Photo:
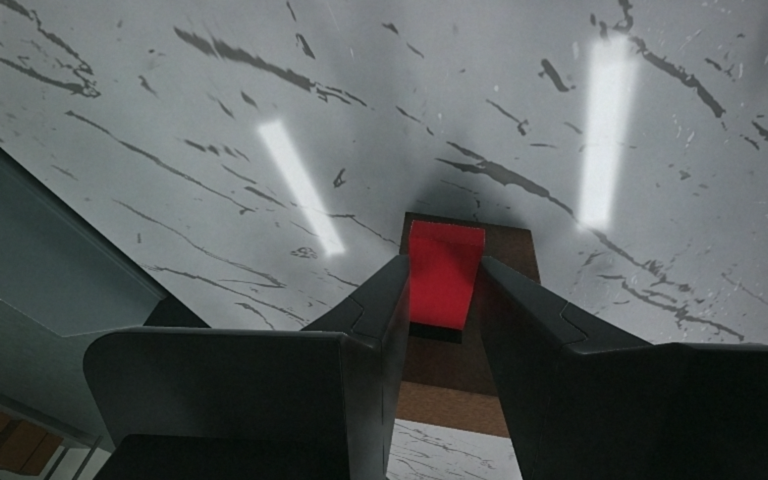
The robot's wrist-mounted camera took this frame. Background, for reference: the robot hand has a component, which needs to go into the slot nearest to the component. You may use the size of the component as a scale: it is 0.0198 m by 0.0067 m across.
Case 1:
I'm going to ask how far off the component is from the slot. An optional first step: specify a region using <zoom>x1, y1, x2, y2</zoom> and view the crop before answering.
<zoom>340, 200, 520, 380</zoom>
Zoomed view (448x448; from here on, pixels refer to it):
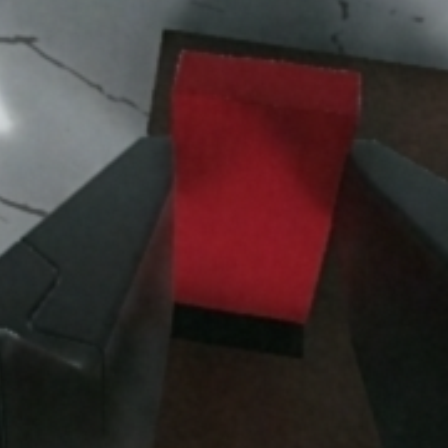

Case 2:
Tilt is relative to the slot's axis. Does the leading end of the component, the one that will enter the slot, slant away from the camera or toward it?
away
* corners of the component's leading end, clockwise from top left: (171, 262), (309, 283), (306, 325), (164, 302)
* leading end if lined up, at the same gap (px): (237, 296)
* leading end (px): (237, 293)

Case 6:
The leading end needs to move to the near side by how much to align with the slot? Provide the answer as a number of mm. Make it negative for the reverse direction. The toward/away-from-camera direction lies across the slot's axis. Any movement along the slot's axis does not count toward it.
0.6
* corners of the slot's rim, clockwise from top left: (159, 285), (303, 308), (303, 359), (153, 334)
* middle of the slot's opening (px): (229, 321)
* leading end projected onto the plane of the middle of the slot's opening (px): (229, 318)

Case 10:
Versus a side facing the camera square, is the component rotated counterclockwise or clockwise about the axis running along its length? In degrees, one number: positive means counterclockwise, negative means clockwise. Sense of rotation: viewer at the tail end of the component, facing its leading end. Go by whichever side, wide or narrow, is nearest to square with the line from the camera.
0
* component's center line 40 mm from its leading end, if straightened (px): (296, 91)
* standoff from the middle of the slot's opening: 6.5 mm

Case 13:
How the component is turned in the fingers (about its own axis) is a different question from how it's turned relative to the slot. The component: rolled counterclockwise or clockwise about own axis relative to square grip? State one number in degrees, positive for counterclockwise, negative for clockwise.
-9
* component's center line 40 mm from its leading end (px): (263, 103)

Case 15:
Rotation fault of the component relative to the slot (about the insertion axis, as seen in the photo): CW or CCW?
CW

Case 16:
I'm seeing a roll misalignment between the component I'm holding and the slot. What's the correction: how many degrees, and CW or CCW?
3° CCW
